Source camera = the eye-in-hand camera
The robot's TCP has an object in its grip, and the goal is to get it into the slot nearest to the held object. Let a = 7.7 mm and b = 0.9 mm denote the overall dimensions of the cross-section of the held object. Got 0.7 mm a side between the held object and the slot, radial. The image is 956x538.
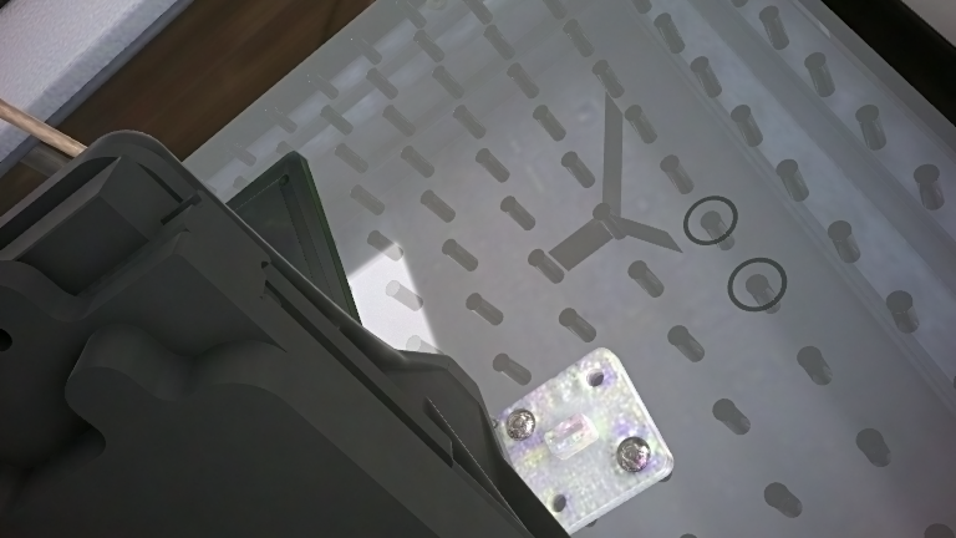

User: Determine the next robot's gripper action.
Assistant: Turn the object 16 degrees counterclockwise, as seen from its tail end. Shift the object 8 mm up in the image. Then push it straight in.
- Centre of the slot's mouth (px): (566, 433)
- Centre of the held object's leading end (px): (491, 428)
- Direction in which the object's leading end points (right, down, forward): [0.52, 0.42, 0.74]
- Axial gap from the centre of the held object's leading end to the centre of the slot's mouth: 32 mm
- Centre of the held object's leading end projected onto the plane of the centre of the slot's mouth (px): (552, 460)
